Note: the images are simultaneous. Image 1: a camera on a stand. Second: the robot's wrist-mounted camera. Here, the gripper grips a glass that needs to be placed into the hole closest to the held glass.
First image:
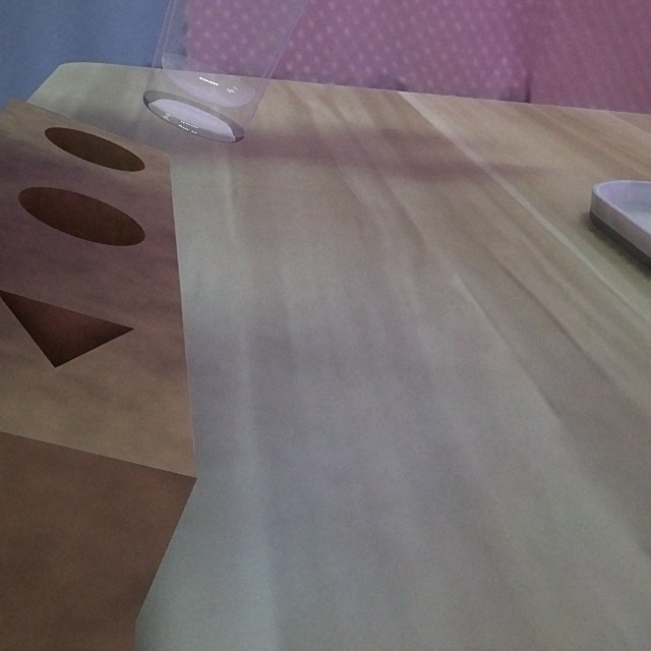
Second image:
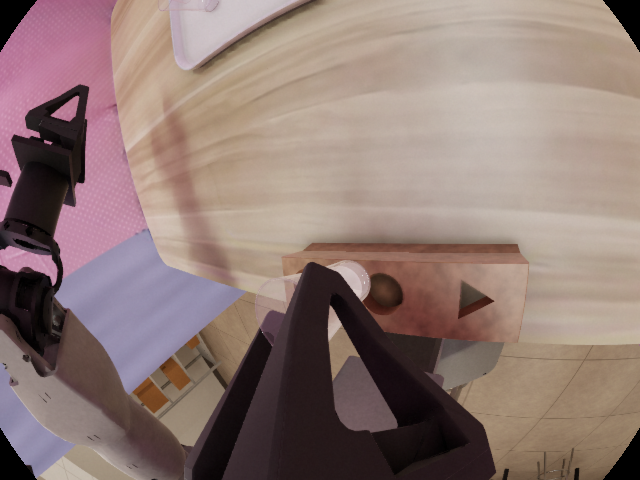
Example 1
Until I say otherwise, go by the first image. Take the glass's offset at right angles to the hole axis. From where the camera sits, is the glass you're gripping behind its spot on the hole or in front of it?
Behind
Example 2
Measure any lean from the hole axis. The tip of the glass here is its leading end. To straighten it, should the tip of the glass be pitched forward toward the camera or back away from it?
The tip should be pitched forward toward the camera.
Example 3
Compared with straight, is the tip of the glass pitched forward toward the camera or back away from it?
The tip is pitched back away from the camera.
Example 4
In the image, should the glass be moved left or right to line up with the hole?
Left
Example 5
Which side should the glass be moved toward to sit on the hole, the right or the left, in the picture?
left
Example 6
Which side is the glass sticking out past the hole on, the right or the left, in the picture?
right
